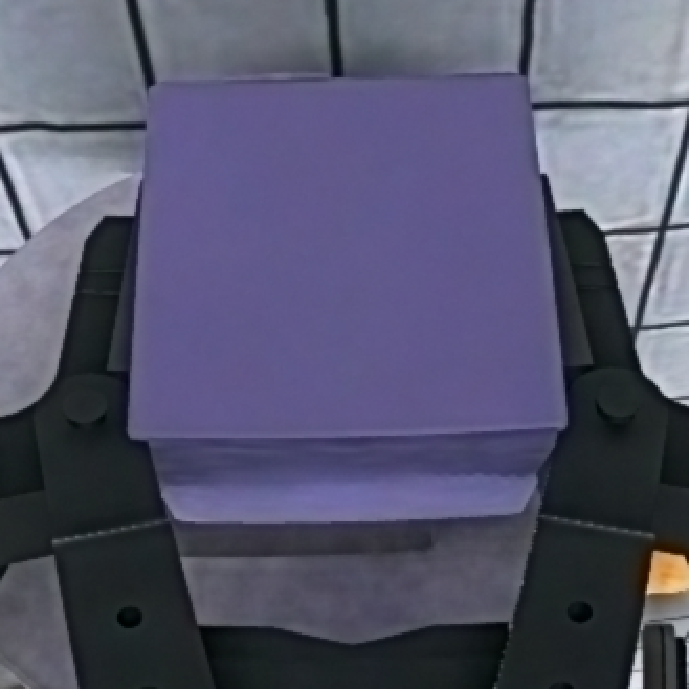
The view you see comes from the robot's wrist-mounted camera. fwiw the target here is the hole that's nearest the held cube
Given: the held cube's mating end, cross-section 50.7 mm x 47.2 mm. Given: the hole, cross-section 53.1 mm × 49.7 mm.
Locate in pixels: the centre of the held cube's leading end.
(346, 374)
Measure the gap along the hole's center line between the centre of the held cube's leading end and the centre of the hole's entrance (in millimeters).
12 mm
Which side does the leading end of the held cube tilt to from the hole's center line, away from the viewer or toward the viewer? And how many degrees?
Away, 10°
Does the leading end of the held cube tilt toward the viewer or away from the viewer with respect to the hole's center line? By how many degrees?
Away, 10°
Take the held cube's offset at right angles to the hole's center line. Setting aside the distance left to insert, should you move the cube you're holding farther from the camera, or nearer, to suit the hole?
Farther
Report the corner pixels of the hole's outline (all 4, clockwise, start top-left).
(115, 292), (421, 278), (438, 549), (87, 556)
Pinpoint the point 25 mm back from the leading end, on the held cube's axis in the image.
(349, 316)
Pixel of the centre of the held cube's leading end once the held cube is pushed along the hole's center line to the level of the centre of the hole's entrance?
(350, 411)
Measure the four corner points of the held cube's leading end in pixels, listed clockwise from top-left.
(185, 239), (500, 231), (522, 515), (173, 523)
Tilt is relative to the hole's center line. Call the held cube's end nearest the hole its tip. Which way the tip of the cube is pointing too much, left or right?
It points too much to the left.
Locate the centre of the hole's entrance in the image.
(264, 414)
